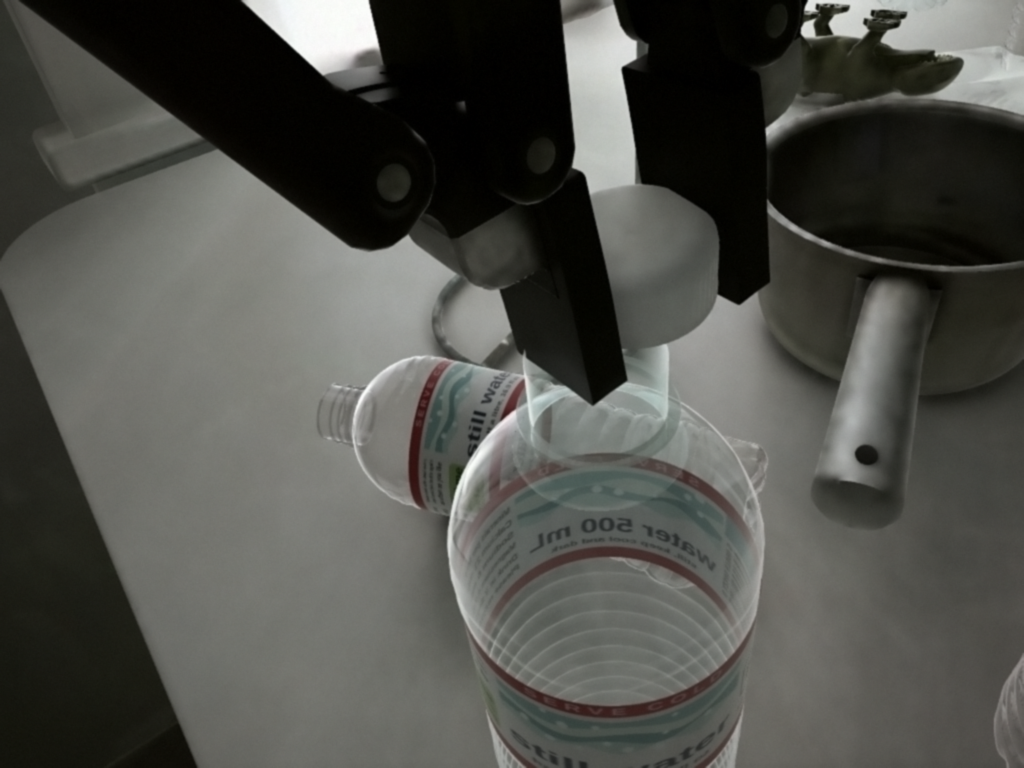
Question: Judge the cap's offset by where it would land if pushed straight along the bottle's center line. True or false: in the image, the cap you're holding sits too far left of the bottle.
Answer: False
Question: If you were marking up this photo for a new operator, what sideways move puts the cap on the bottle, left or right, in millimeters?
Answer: Left, 6.4 mm
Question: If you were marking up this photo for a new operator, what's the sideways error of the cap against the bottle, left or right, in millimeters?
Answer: Right, 6.4 mm
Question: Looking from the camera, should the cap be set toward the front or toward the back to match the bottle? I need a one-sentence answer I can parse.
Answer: It should be set toward the front.
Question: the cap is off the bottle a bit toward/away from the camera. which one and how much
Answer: away, 9.4 mm
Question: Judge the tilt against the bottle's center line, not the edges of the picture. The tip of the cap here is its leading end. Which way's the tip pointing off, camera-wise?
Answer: Away from the camera.
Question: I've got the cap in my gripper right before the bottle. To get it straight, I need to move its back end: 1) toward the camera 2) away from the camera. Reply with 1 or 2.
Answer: 2
